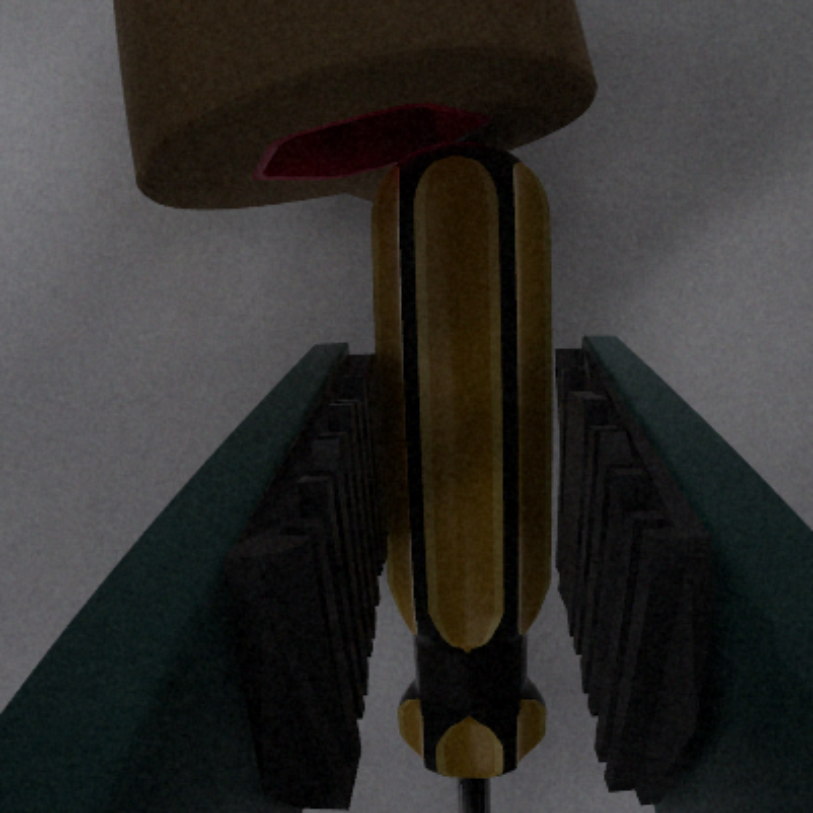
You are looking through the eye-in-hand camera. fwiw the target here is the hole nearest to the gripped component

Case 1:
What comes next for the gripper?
Swing the gripped component's tail end 10° right, pivoting on its leading end. Shift the gripped component 9.8 mm left and 6.4 mm closer to the camera. Then guide it straight in.

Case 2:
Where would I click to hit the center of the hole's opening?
(369, 146)

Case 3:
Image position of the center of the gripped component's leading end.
(458, 146)

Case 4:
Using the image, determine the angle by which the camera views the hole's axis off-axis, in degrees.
76

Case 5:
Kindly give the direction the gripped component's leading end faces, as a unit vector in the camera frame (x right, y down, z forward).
[-0.02, -0.97, -0.22]
